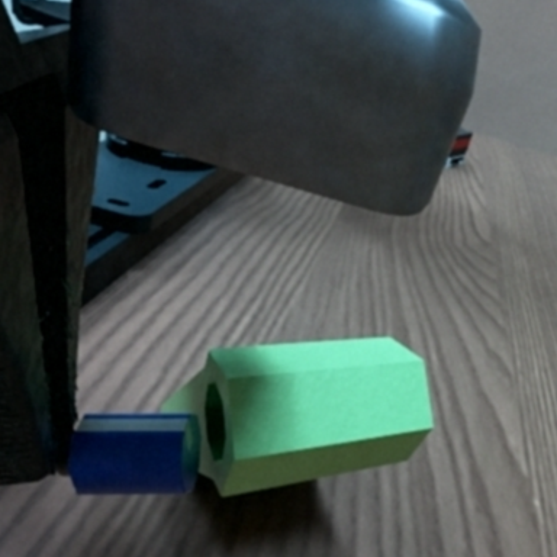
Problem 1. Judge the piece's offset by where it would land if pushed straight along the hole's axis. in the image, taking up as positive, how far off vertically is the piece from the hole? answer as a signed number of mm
-6 mm

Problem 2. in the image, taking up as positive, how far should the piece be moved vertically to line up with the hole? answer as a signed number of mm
+6 mm

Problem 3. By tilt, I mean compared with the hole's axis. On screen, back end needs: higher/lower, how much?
Lower, 8°

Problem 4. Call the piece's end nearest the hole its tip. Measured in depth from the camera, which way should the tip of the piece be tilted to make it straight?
Away from the camera

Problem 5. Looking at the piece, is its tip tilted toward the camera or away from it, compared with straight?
toward

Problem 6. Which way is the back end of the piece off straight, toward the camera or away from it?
Away from the camera, by 25°.
